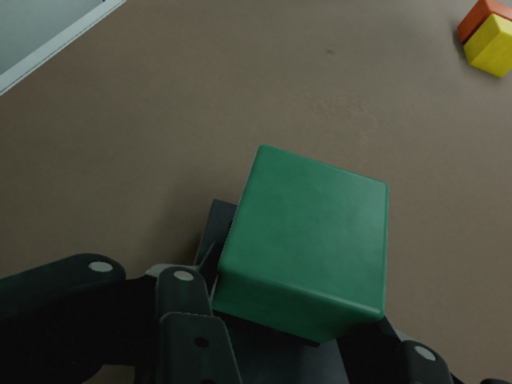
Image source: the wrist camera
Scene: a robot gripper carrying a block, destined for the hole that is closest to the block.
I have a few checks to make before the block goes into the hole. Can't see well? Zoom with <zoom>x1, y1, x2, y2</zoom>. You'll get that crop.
<zoom>170, 154, 400, 384</zoom>
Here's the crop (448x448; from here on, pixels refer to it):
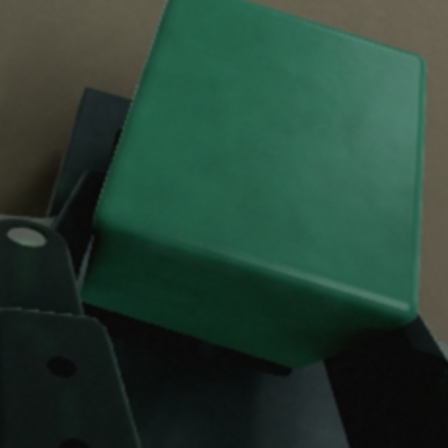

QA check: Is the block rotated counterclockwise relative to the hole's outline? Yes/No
No

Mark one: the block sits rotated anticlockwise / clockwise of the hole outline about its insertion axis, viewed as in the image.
clockwise

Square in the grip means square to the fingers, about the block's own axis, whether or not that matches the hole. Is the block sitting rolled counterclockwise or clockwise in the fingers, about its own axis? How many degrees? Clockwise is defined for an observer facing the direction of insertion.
0.3° counterclockwise

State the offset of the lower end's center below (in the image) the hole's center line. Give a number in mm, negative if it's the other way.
-0.4

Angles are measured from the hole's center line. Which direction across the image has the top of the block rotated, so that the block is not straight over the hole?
Left

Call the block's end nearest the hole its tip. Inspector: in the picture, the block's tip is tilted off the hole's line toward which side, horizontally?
Right

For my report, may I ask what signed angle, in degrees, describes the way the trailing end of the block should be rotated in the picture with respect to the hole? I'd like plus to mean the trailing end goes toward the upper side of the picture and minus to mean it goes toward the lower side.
+2.3°

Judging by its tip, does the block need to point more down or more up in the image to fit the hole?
down

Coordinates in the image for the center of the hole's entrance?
[198, 243]

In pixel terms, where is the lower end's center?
[213, 226]

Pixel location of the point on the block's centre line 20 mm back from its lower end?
[236, 193]

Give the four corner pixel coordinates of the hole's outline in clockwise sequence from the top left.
[117, 127], [298, 177], [291, 378], [71, 327]

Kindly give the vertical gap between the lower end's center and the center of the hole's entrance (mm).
10.3

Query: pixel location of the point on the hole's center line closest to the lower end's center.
[212, 228]

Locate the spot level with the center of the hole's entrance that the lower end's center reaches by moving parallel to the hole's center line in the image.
[199, 242]
